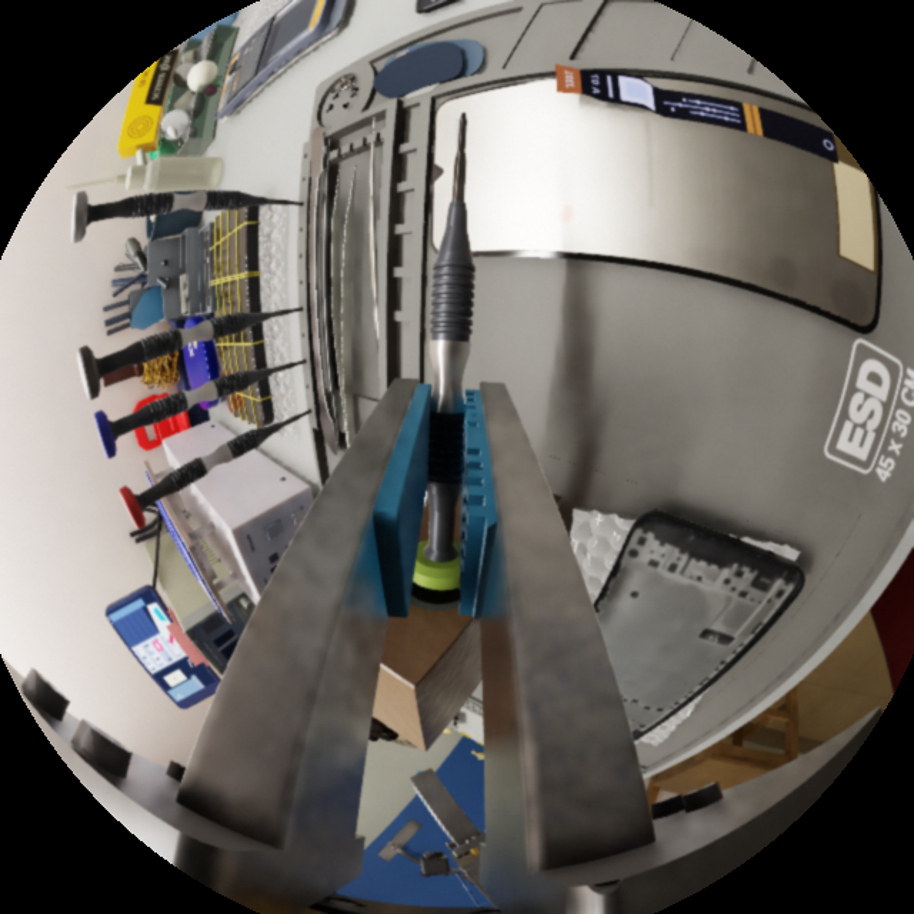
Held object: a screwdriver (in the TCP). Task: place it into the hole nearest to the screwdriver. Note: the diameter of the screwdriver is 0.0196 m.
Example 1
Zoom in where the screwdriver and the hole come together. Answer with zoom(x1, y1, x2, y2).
zoom(250, 280, 620, 650)
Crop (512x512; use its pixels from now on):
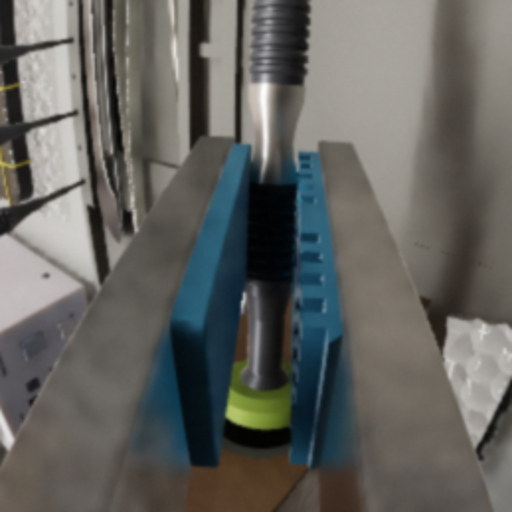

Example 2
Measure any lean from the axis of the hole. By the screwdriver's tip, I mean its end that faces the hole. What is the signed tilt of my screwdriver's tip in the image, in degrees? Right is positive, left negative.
-2°

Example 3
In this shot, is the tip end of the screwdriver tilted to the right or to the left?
It's tilted to the left.

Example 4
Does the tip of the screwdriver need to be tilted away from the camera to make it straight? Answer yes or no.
yes

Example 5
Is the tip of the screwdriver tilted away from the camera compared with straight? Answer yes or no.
no

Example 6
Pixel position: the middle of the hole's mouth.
(261, 408)

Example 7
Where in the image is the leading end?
(263, 401)

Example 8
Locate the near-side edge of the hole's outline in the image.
(261, 448)

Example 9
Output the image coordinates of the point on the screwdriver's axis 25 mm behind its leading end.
(268, 283)

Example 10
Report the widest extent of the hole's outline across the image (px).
103 px

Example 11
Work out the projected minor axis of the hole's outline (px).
74 px

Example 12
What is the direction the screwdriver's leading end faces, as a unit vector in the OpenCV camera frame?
[-0.05, 0.96, 0.28]

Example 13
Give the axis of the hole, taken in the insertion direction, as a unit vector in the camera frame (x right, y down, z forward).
[-0.03, 0.89, 0.46]

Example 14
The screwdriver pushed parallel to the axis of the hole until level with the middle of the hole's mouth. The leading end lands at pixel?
(263, 407)
